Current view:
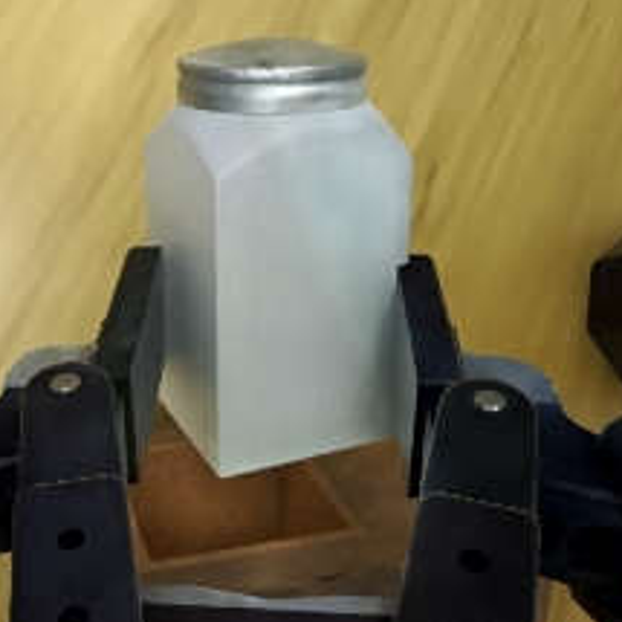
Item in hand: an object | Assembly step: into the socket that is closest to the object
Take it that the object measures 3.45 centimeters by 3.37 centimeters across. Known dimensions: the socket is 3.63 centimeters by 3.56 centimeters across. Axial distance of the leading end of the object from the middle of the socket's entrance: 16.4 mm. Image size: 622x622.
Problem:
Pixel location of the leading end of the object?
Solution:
(269, 413)

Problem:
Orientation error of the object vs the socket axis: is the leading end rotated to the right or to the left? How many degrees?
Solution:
right, 1°

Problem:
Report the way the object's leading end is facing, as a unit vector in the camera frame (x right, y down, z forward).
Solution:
[0.02, 0.96, 0.29]

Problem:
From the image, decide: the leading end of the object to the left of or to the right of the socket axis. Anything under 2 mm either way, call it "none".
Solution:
right

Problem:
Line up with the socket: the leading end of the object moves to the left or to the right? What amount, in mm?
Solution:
left, 8.4 mm

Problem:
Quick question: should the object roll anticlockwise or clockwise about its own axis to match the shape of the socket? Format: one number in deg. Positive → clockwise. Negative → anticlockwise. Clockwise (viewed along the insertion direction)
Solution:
6

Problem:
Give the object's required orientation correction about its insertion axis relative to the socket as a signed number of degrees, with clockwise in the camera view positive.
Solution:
6°

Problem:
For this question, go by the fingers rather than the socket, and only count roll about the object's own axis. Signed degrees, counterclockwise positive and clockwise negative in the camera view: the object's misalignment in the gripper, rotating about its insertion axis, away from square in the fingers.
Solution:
27°

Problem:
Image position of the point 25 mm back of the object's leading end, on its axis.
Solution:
(270, 286)

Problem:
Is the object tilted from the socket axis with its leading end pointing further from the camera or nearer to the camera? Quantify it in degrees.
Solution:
further, 1°

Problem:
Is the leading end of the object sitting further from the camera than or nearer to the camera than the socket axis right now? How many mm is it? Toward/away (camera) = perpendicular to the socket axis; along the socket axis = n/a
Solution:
nearer, 0.2 mm

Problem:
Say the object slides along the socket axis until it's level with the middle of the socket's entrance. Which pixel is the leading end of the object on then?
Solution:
(267, 492)

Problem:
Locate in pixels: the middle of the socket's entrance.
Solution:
(223, 490)

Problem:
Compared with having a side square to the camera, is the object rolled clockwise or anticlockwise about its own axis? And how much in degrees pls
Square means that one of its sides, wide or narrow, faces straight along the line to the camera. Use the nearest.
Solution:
anticlockwise, 26°

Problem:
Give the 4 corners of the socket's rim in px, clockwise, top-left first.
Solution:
(112, 456), (280, 433), (350, 528), (150, 562)

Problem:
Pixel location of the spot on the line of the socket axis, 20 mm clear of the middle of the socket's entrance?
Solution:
(224, 393)
